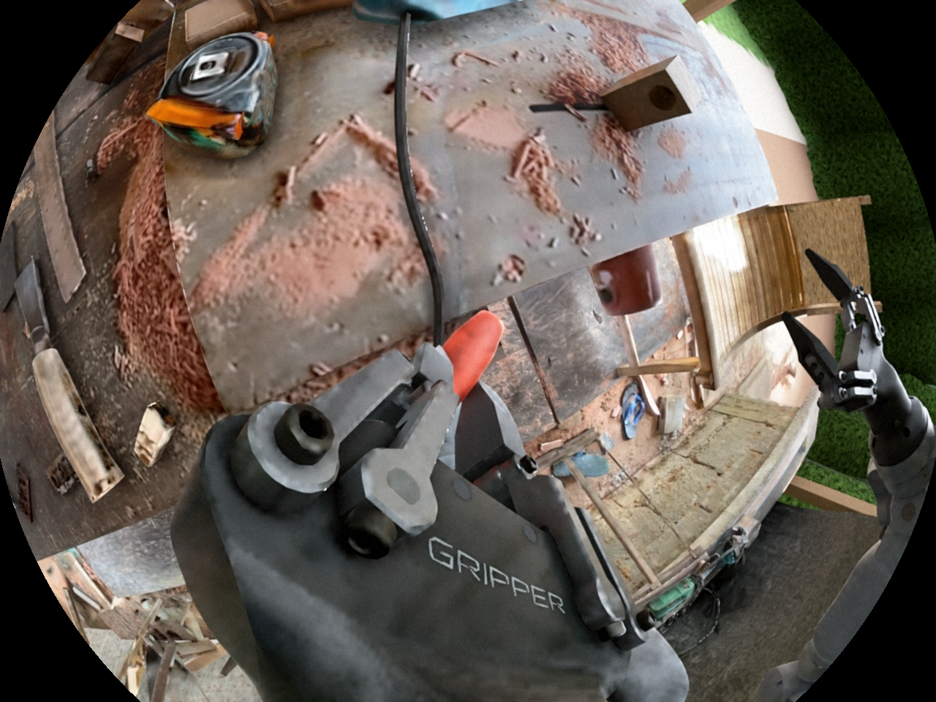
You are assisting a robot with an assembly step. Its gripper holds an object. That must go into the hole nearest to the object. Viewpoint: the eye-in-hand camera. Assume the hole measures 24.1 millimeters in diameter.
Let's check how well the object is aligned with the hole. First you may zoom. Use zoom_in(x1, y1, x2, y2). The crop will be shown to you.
zoom_in(400, 0, 830, 430)
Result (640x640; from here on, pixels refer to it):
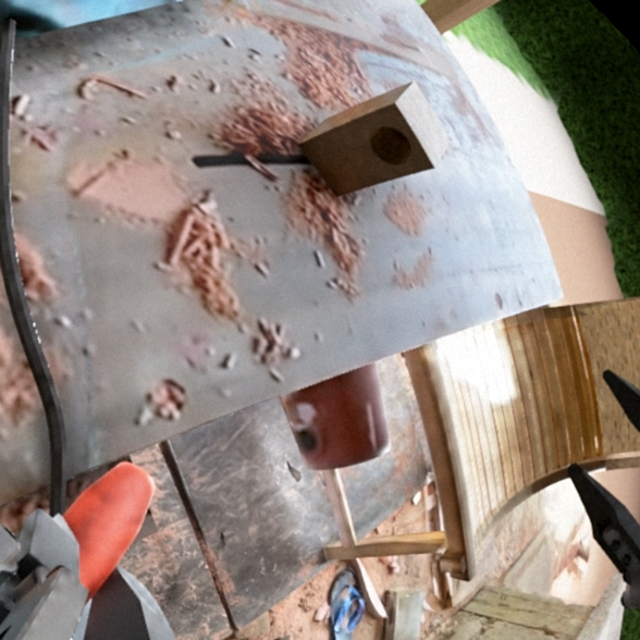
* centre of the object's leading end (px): (136, 477)
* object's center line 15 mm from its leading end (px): (110, 512)
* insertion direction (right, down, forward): [0.61, -0.79, 0.09]
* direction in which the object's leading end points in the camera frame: [0.57, -0.75, 0.35]
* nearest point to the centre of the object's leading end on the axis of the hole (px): (137, 477)
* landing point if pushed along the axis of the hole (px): (389, 146)

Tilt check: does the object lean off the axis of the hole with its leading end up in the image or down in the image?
down

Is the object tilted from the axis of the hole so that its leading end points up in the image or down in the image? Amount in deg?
15° down

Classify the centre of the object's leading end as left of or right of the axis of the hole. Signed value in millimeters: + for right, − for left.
-0.1
